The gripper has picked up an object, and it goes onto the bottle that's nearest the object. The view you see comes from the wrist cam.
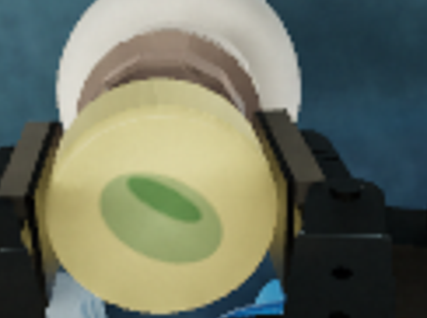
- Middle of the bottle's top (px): [163, 142]
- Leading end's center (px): [159, 176]
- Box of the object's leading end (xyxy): [55, 76, 263, 266]
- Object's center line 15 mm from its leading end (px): [161, 211]
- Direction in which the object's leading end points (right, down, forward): [-0.02, -0.27, 0.96]
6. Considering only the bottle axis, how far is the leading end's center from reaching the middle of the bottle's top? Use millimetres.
Can't tell exactly from this far: about 2 to 18 mm. A closer look would help.
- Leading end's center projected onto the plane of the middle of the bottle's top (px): [163, 162]
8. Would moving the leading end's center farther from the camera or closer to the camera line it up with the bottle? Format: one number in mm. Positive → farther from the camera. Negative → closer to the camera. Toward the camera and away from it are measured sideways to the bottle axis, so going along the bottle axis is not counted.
-4.0
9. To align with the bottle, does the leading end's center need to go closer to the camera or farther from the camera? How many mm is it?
Closer, 4.0 mm
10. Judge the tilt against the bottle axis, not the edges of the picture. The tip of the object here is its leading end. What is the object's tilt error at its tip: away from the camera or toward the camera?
The tip is off by 4° toward the camera.
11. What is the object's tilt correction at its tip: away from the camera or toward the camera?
The tip needs 4° away from the camera.
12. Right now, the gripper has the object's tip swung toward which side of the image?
Left
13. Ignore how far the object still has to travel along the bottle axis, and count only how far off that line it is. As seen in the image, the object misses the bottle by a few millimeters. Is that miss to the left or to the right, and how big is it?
To the right, 1.3 mm
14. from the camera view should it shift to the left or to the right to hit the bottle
to the left
